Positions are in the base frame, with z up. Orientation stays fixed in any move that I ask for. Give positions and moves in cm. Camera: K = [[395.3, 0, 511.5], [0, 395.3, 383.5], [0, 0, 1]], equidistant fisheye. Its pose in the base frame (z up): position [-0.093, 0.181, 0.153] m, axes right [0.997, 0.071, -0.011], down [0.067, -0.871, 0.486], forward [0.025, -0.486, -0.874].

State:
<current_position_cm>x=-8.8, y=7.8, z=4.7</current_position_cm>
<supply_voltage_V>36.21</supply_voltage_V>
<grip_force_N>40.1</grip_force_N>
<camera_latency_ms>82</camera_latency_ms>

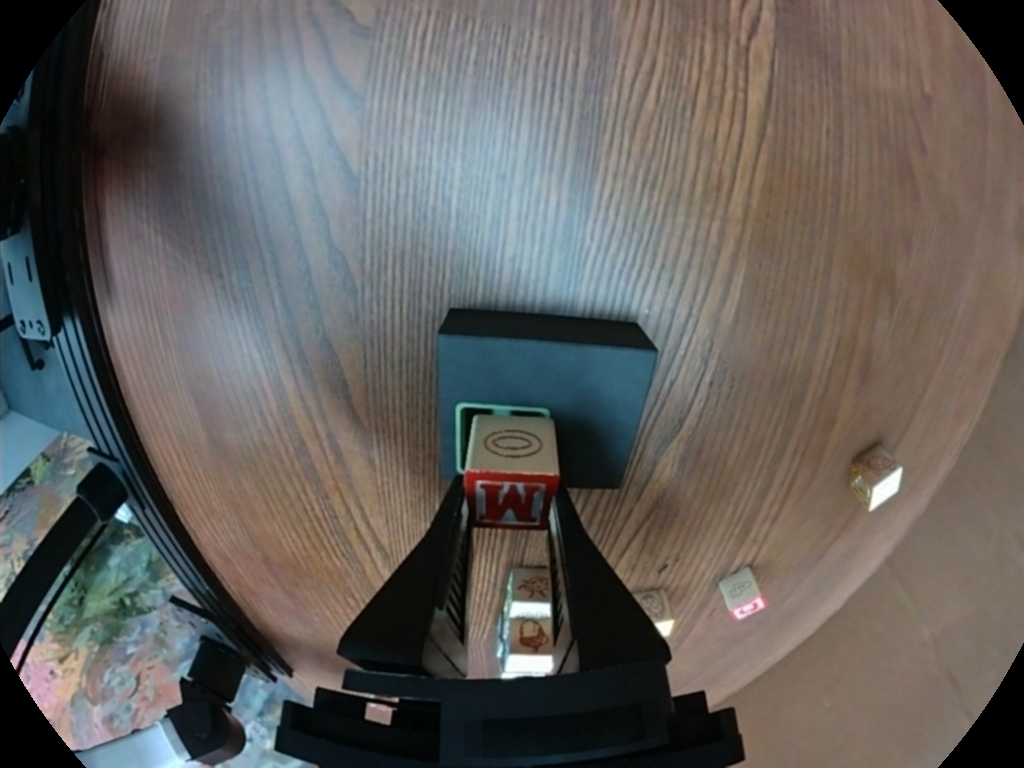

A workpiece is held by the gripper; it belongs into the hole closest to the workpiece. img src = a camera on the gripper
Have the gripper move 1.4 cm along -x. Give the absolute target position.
x=-10.2, y=7.8, z=4.7
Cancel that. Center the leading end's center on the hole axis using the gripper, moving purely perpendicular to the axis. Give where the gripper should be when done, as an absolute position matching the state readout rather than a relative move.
x=-9.3, y=7.8, z=4.7
